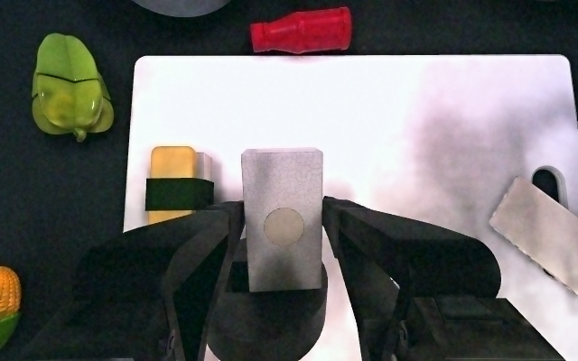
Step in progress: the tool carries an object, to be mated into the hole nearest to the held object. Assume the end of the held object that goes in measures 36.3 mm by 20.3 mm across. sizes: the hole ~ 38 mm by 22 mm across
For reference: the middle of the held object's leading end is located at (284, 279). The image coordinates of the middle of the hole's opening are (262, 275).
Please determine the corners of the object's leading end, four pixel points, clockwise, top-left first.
(252, 269), (315, 266), (321, 289), (249, 293)
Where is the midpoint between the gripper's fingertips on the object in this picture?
(282, 204)
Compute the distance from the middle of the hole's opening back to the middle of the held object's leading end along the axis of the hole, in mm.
2.9
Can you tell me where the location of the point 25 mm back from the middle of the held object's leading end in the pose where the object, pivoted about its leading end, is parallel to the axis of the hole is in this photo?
(283, 242)
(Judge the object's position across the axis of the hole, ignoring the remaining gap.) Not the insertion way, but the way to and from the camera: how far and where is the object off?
6.7 mm too close to the camera
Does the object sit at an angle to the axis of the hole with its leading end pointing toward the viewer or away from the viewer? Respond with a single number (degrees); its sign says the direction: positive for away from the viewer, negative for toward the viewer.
-13
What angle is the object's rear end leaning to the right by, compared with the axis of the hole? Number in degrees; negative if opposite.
1
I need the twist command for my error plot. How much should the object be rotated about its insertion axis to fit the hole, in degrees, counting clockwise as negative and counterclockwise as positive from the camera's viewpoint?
-2°
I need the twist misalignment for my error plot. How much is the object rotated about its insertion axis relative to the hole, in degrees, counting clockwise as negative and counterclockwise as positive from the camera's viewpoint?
2°
